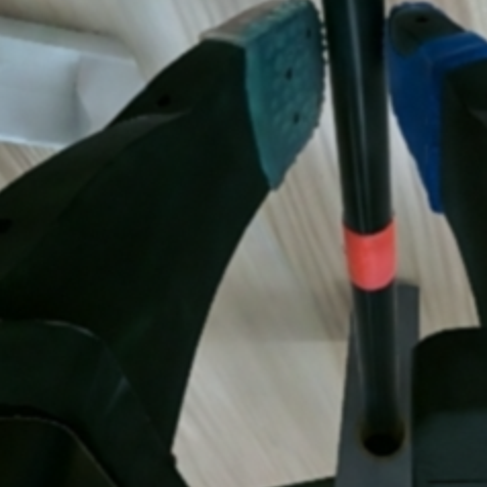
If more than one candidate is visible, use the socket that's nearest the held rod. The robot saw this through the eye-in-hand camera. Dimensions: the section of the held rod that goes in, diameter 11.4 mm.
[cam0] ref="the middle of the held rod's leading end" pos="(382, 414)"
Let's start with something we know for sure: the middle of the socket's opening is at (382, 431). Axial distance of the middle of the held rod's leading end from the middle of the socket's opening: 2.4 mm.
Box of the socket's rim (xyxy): [359, 407, 405, 456]
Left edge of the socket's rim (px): (359, 429)
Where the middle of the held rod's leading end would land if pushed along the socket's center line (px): (381, 418)
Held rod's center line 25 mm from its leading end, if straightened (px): (385, 369)
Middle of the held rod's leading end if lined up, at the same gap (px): (382, 427)

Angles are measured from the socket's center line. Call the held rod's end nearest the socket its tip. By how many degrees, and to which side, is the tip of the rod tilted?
4° to the right

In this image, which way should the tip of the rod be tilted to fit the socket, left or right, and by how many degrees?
Left, 4 degrees

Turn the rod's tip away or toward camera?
toward

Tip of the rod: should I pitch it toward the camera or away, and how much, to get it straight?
Toward, 4°

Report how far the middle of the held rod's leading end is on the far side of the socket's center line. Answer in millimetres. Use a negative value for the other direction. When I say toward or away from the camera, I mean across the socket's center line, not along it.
3.8

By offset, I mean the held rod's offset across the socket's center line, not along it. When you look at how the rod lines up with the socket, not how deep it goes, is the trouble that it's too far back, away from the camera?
Yes
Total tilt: 6°
